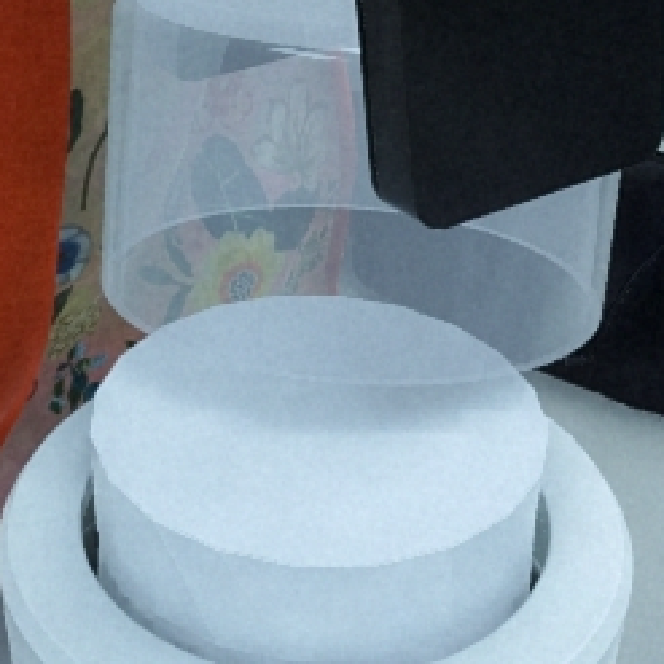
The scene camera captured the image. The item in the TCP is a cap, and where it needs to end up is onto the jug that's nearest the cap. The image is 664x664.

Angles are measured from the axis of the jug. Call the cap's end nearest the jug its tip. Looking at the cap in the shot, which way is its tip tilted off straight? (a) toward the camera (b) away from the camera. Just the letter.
a

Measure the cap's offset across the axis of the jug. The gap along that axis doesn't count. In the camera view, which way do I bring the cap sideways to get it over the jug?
To the left

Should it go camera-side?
Yes.

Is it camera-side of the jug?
No.
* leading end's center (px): (351, 283)
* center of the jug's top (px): (319, 409)
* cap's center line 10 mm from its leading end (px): (359, 179)
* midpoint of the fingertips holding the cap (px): (371, 125)
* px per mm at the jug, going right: 11.4
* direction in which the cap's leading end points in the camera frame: [-0.06, 0.91, 0.40]
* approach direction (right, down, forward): [-0.04, 0.83, 0.56]
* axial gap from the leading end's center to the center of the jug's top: 0.006 m
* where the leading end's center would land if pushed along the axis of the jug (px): (348, 335)
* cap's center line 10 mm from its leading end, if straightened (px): (357, 187)
